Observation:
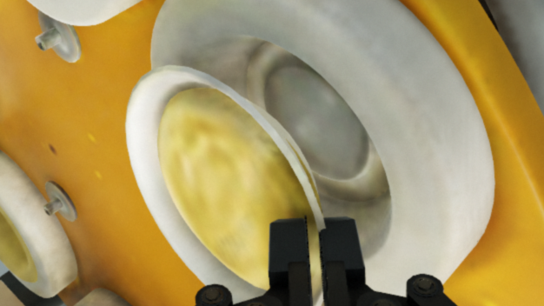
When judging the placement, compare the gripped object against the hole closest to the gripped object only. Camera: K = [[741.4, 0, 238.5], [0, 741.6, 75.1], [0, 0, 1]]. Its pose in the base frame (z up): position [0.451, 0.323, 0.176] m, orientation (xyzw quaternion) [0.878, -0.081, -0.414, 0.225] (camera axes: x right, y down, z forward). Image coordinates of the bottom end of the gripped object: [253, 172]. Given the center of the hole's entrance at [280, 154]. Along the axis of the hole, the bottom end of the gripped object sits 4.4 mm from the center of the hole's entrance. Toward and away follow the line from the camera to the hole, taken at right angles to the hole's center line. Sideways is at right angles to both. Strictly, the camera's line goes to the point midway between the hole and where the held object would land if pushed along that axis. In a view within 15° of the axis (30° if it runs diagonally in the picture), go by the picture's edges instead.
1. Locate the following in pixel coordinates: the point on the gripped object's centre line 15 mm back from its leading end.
[214, 199]

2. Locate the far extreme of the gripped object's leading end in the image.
[217, 201]

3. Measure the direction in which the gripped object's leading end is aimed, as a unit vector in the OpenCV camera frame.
[0.70, -0.39, 0.60]

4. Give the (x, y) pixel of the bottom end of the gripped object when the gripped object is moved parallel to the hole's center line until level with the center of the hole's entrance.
[264, 164]

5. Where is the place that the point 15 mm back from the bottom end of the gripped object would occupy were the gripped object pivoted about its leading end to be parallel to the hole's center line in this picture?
[214, 203]

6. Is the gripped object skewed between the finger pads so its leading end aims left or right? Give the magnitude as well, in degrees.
Right, 43°

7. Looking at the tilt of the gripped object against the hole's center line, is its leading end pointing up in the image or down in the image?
Down

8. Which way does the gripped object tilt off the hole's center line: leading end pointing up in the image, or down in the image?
Down

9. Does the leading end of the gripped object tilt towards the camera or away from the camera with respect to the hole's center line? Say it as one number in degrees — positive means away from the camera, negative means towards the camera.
4

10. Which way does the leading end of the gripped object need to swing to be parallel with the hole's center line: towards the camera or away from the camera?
Towards

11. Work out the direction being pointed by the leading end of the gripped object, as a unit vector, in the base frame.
[-0.03, -0.08, -1.00]

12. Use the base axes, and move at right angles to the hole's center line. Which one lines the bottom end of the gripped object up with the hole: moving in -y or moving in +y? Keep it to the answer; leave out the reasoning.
+y

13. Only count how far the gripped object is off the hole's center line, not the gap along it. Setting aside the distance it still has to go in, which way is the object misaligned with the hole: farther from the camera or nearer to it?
Farther

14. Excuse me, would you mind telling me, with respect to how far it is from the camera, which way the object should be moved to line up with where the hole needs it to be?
Nearer the camera

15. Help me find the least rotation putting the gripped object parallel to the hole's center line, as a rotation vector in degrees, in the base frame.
[4, -2, 0]

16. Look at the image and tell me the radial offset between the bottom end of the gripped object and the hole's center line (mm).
9 mm
